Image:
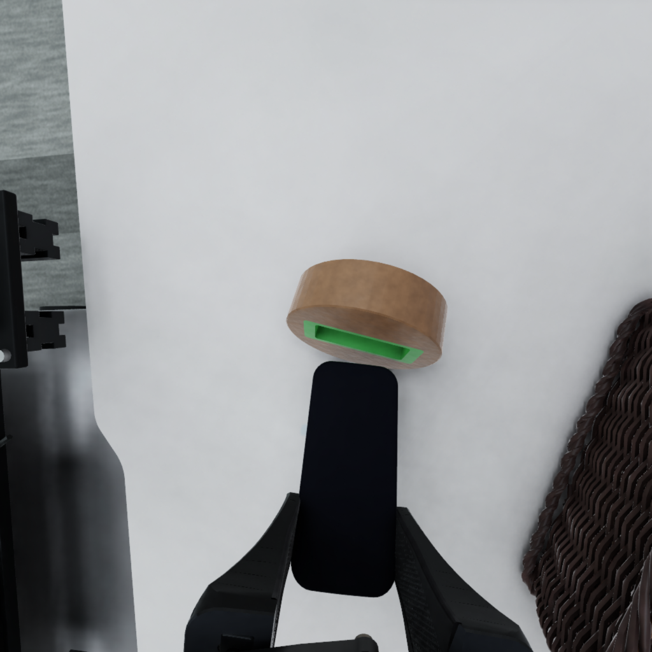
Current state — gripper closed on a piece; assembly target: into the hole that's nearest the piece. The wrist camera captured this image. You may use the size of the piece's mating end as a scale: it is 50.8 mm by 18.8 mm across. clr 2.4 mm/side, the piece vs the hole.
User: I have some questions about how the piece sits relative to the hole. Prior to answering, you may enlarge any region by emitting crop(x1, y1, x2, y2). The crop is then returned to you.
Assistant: crop(150, 210, 550, 610)
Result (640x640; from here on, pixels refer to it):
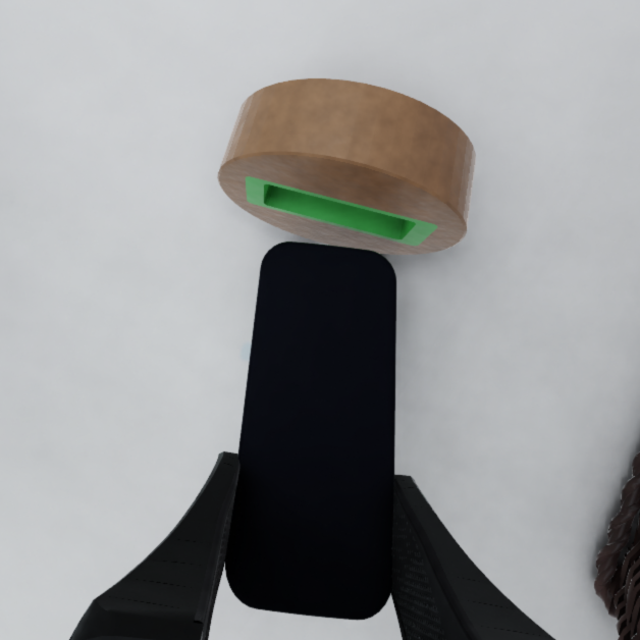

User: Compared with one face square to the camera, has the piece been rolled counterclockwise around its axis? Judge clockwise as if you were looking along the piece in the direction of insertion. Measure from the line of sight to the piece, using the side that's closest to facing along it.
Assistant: no

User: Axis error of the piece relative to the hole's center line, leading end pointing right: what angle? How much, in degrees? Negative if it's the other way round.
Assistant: -9

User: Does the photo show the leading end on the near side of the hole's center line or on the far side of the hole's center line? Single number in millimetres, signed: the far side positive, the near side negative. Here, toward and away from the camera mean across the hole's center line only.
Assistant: 13.5

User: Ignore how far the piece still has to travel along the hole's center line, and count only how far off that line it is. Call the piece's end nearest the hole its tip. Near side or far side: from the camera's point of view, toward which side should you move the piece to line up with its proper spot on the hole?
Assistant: Near side
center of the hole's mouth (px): (335, 213)
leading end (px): (327, 249)
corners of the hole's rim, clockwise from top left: (263, 183), (418, 223), (400, 240), (263, 204)
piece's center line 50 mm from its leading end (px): (318, 388)
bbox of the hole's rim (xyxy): [263, 183, 418, 240]
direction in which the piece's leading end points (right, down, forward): [0.10, -0.92, 0.38]
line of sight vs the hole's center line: 71°
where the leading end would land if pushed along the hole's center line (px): (333, 224)
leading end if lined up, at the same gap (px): (329, 240)
